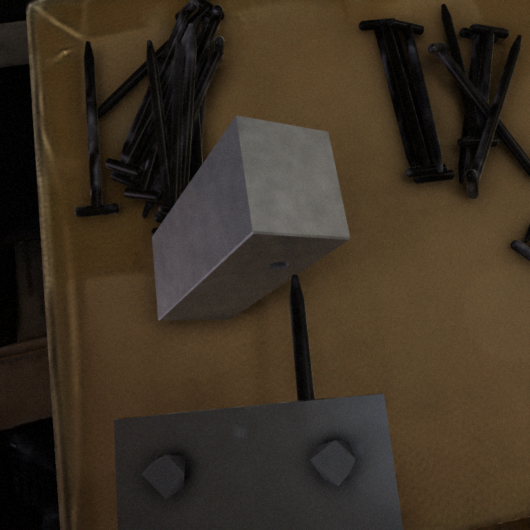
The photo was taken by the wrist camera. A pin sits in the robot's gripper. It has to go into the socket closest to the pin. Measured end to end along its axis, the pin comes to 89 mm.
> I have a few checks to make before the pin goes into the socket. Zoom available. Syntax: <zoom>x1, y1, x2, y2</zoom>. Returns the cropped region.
<zoom>230, 220, 360, 350</zoom>
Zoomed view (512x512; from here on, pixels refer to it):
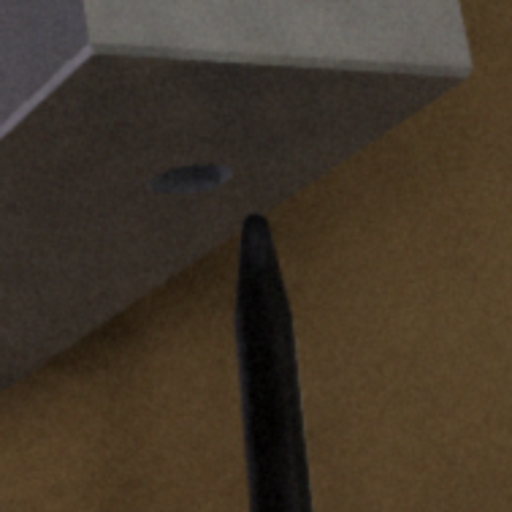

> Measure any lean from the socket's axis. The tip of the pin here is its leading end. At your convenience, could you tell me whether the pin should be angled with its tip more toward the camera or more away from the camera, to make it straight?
Toward

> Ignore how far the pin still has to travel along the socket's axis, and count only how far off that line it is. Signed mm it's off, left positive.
-4.6 mm

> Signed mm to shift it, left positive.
4.6 mm

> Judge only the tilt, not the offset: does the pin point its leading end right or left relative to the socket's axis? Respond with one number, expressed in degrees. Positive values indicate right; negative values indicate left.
4
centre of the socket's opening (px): (189, 179)
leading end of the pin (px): (254, 215)
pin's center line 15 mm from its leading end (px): (270, 393)
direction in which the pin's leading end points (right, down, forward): [-0.06, -0.90, 0.42]
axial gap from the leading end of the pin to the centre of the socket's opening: 3.7 mm
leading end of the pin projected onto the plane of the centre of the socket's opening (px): (246, 171)
